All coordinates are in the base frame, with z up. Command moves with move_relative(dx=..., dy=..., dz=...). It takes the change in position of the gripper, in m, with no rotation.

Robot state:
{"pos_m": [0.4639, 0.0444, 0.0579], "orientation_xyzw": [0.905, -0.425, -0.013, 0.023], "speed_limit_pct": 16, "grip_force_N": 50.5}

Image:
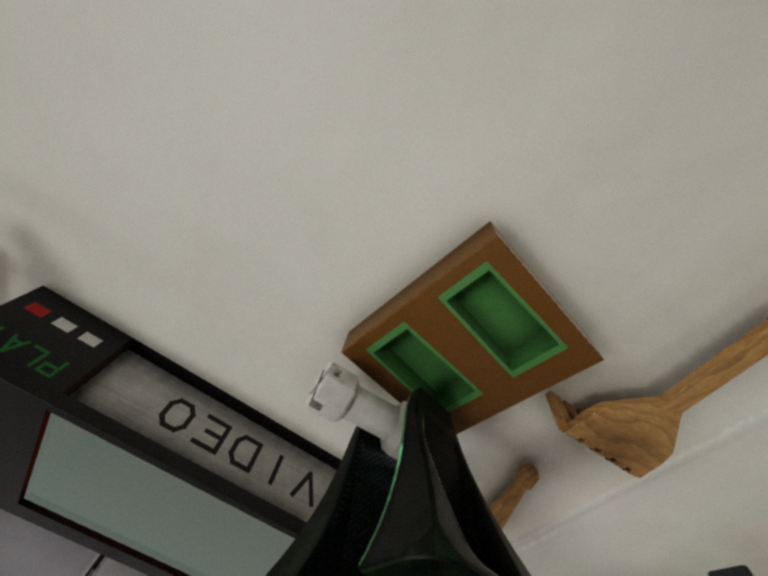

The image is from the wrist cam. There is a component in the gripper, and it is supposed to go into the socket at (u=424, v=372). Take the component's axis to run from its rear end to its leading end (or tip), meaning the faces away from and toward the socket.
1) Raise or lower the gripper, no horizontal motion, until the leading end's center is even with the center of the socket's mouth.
move_relative(dx=0.0000, dy=0.0000, dz=-0.0125)
